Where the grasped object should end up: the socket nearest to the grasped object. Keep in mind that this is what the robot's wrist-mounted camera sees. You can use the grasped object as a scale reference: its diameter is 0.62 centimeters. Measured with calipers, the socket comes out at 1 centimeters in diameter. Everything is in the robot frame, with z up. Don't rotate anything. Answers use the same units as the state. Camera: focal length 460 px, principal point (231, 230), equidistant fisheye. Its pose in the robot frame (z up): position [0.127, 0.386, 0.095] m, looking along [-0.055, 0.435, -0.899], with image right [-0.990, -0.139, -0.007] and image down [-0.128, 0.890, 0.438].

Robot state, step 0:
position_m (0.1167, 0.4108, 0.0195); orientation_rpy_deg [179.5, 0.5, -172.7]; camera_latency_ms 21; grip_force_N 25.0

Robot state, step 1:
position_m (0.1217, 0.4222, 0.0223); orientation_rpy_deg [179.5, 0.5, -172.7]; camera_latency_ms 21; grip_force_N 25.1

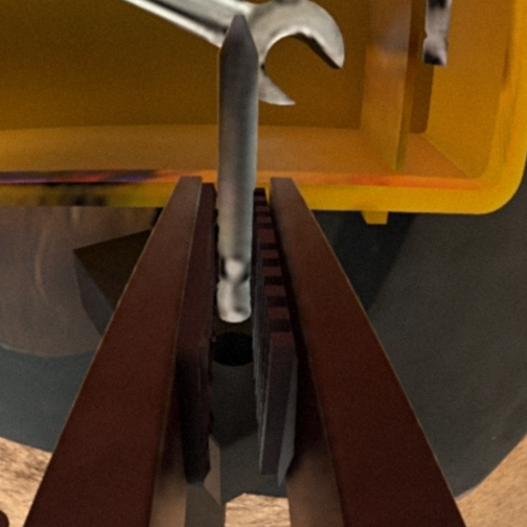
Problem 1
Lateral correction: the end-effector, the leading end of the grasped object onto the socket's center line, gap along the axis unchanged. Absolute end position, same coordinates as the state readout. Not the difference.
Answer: (0.1217, 0.4222, 0.0265)
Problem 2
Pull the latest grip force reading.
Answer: 25.1 N
